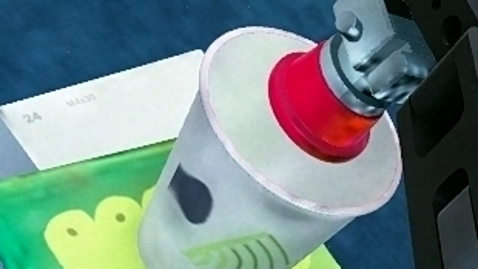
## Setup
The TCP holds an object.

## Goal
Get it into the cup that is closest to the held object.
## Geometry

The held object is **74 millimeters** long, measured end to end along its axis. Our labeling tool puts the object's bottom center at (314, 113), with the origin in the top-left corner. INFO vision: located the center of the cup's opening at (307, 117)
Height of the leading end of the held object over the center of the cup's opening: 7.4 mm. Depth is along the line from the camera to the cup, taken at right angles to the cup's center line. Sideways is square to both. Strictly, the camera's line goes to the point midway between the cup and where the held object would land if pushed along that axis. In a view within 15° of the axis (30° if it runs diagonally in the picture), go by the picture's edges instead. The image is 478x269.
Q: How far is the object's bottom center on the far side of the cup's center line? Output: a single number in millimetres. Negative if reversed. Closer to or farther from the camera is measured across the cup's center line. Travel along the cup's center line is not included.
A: -5.4
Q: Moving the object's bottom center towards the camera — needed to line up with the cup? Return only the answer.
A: No
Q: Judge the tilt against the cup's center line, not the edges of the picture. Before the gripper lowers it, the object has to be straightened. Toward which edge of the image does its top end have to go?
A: Left
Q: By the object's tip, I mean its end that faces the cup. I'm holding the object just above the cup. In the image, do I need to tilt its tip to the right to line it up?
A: Yes
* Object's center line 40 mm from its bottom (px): (398, 39)
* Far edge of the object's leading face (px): (335, 85)
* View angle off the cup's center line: 51°
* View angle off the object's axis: 52°
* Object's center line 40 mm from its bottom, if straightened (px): (381, 23)
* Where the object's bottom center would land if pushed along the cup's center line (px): (303, 127)
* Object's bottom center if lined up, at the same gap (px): (318, 103)
